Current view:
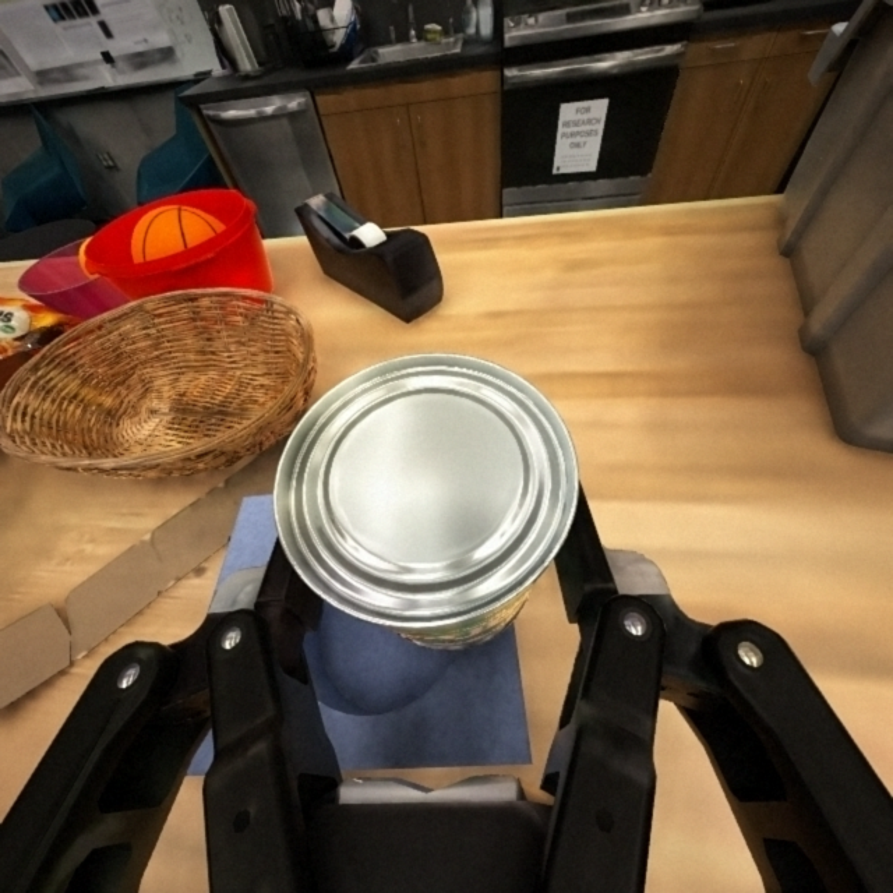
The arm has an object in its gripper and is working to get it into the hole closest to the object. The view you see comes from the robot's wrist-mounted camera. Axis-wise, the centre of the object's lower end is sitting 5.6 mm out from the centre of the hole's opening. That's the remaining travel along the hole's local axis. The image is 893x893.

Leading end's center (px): (448, 554)
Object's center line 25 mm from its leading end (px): (443, 533)
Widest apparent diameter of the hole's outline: 206 px
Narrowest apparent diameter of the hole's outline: 174 px
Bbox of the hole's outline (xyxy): [285, 516, 468, 715]
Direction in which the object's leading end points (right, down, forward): [0.08, 0.52, 0.85]
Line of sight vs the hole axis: 20.8°
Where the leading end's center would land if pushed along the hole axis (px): (450, 558)
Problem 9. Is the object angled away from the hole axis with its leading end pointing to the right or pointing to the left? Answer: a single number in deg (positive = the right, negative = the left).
-2.3
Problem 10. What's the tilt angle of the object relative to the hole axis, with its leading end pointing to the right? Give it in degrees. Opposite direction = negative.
-2.3
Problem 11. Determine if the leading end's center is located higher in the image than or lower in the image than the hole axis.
Higher
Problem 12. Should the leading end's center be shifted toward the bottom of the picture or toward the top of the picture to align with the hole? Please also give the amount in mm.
15.7 mm down
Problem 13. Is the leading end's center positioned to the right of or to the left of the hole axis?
Right
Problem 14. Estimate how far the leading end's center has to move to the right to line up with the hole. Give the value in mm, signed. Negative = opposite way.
-29.3
